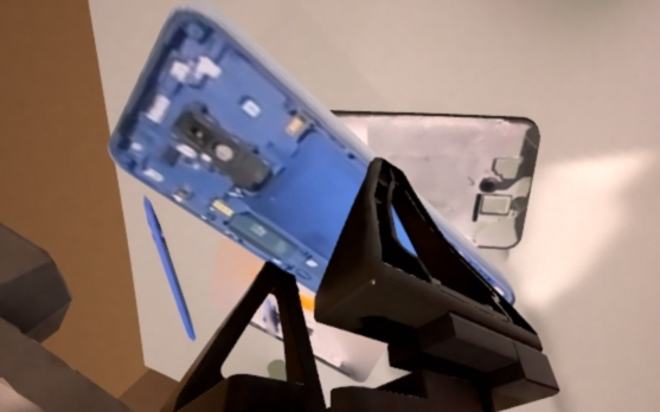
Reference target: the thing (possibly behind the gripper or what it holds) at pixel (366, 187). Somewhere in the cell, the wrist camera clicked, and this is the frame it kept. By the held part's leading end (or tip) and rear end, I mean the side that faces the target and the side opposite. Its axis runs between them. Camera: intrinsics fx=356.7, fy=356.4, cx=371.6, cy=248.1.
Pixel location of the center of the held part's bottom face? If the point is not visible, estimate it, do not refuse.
[333, 222]
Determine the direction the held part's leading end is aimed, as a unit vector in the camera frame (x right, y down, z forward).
[0.13, -0.66, 0.74]
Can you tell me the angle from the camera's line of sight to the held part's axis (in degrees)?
39.9
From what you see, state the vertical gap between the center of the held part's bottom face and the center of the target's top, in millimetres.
49
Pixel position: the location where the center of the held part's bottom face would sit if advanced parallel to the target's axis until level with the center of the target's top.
[367, 185]
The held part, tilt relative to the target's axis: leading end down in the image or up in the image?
up
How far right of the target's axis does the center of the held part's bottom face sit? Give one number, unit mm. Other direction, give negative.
1
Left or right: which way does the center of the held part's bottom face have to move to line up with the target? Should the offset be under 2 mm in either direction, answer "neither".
neither
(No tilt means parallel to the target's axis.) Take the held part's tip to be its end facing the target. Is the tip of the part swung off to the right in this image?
No.
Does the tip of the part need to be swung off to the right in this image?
Yes.
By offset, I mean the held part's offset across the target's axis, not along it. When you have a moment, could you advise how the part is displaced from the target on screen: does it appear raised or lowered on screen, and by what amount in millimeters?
Raised, 1 mm
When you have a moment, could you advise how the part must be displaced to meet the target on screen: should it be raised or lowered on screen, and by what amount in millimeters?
Lowered, 1 mm
